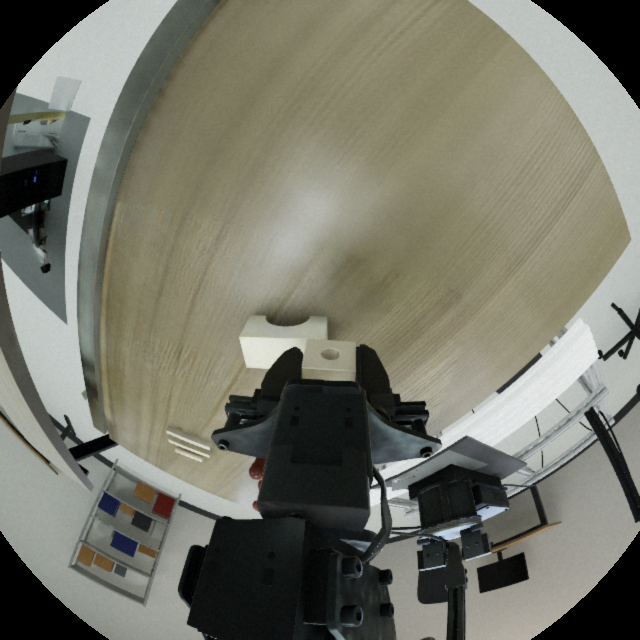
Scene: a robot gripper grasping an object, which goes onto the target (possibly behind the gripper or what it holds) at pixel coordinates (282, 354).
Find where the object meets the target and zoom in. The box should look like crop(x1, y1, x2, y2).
crop(170, 190, 490, 510)
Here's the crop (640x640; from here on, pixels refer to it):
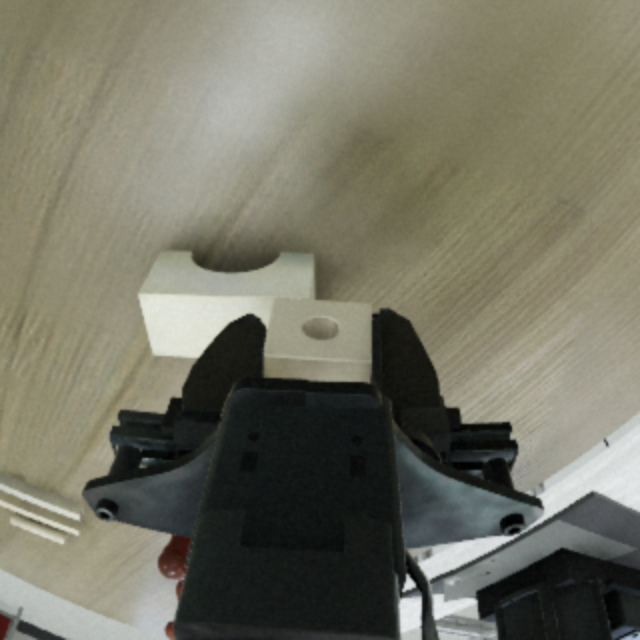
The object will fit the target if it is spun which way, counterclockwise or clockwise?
counterclockwise
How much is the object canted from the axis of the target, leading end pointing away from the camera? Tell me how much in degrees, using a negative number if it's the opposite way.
3
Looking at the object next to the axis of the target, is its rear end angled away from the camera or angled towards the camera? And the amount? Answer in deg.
3 degrees towards
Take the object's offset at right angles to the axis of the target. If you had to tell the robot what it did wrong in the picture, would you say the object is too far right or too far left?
I'd say it's too far right.
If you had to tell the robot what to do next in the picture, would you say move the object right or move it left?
I'd say move it left.
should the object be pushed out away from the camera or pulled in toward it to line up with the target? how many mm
pushed out away from the camera, 15 mm
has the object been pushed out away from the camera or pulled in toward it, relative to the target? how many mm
pulled in toward the camera, 15 mm
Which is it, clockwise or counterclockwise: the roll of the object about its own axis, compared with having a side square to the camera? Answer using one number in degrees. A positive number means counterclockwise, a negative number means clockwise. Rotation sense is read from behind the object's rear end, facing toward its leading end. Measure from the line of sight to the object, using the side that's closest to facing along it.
0
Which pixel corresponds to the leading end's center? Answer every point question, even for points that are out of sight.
(320, 335)
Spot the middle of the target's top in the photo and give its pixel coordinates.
(225, 329)
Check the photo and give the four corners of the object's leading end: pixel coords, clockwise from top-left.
(273, 295), (372, 301), (362, 371), (272, 365)
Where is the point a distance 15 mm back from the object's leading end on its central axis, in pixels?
(318, 365)
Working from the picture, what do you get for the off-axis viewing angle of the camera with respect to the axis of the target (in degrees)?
42
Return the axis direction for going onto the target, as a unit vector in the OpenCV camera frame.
[0.07, -0.53, 0.84]
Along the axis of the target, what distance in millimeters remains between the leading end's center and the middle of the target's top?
11 mm
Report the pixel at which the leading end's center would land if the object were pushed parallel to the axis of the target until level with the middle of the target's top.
(321, 314)
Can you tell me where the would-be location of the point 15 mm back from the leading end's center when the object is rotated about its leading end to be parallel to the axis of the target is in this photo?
(317, 367)
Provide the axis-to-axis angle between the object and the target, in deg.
3
